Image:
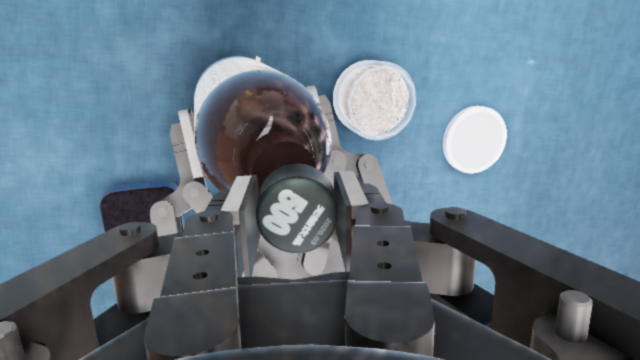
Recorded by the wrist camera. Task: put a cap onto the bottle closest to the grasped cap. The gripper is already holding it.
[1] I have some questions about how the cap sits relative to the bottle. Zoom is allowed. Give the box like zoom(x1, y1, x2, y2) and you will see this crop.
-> zoom(200, 80, 380, 260)
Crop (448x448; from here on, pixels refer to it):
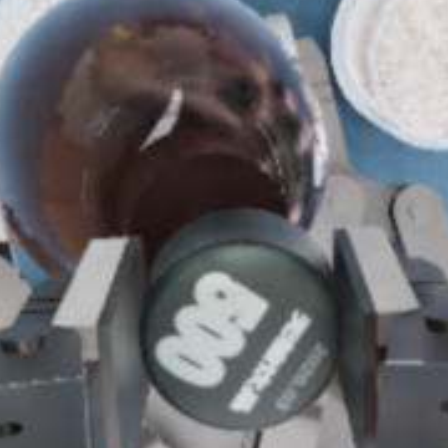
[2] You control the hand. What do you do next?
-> Tilt the cap's back end 12° to the right, pivoting on its leading end. Shift the cap 3 mm to the left and 9 mm toward the top of the picture. Then slide it straight on.
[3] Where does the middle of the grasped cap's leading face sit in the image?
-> (241, 299)
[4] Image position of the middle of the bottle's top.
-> (211, 232)
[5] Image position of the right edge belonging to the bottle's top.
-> (290, 226)
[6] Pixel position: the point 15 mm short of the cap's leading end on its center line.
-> (242, 340)
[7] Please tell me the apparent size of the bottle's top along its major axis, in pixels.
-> 163 px
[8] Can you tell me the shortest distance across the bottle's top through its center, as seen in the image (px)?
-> 152 px
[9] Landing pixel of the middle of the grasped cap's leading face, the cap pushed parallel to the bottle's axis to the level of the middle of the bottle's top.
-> (234, 287)
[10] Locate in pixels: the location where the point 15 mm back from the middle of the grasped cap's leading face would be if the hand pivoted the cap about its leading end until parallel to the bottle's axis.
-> (264, 336)
